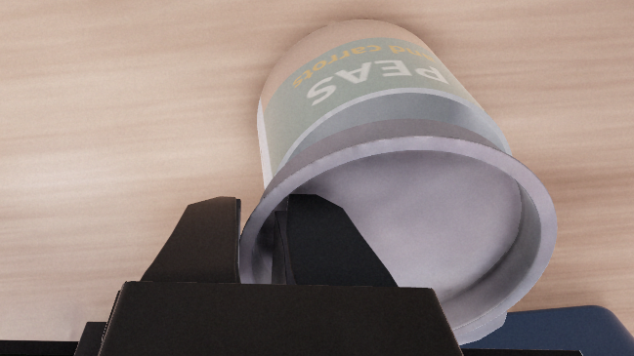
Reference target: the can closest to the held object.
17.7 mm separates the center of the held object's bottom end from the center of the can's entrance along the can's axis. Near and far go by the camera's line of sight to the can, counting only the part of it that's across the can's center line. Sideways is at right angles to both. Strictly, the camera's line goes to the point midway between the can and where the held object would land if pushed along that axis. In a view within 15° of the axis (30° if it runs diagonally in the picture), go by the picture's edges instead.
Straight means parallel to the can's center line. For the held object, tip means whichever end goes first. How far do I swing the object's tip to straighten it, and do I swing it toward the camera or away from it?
8°, away from the camera

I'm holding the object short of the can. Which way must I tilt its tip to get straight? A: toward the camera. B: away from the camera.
B

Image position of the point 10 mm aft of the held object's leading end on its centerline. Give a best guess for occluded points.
(392,263)

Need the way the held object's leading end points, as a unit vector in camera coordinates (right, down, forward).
[-0.01, -0.73, 0.68]

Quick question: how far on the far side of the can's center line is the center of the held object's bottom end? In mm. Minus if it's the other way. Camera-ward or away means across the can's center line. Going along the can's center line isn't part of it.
-7

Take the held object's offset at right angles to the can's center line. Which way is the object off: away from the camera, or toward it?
toward

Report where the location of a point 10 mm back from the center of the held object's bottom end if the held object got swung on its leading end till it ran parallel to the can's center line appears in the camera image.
(396,257)

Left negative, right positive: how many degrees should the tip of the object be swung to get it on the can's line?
-7°

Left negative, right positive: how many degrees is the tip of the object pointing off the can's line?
7°

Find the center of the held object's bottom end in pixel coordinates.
(385,230)

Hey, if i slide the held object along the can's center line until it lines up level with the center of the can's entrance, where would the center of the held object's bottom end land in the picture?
(369,190)

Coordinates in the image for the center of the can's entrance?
(390,206)
